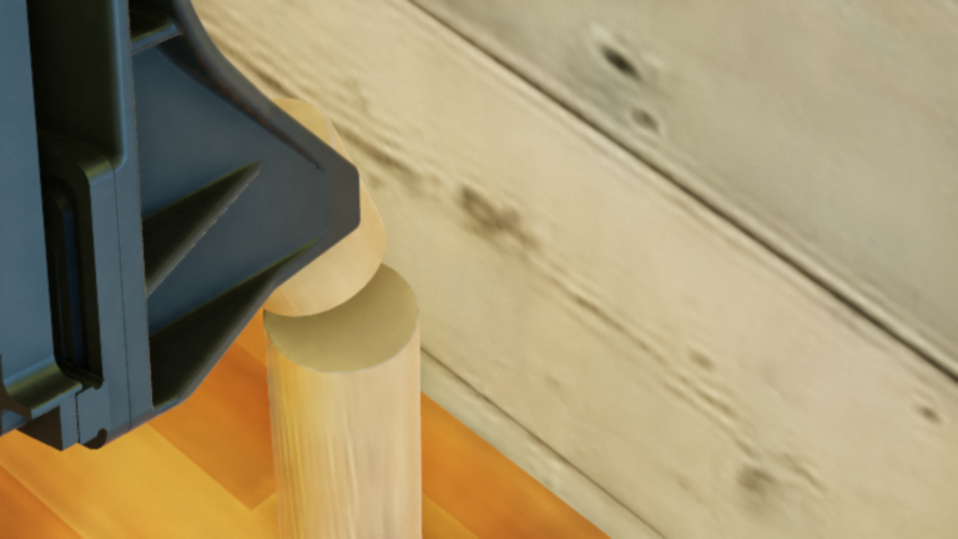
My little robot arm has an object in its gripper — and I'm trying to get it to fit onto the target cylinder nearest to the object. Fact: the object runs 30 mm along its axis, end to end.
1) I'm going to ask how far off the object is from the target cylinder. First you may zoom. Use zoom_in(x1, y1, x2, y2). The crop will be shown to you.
zoom_in(70, 40, 480, 450)
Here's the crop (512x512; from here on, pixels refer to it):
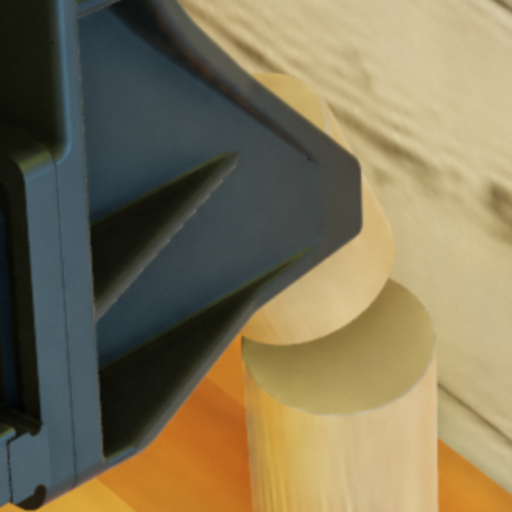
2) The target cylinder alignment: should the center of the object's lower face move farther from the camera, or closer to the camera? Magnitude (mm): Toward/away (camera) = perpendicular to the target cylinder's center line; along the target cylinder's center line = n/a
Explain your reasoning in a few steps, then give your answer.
Bottom at (304, 267), target cylinder at (338, 339)
Gap along the axis ≈ 9.4 mm
Pushed straight on, it lands at (306, 307)
Its miss has a component of 33.4 px farther from the camera
Scale that way ≈ 5.0 px/mm
Offset = 33.4 / 5.0 = 6.7 mm
So: 6.7 mm closer
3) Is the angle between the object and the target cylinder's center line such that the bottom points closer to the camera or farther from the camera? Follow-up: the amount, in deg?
1° farther
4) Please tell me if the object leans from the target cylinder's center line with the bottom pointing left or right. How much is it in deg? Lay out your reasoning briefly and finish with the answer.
Bottom at (304, 267)
10 mm back along its center line: (281, 227)
If it were straight, that would be at (301, 223)
The difference has a component of 20.2 px left
At about 6.74 px/mm, that's 20.2 / 6.74 = 3.0 mm
Its back end leans asin(3.0 / 10) = 17° that way, so its bottom points right
So: 17° right
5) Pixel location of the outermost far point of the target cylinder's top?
(334, 266)
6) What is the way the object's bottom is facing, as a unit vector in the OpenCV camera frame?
[0.29, 0.59, 0.75]
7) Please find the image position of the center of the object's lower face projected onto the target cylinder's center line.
(336, 299)
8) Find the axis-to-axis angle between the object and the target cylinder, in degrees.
18
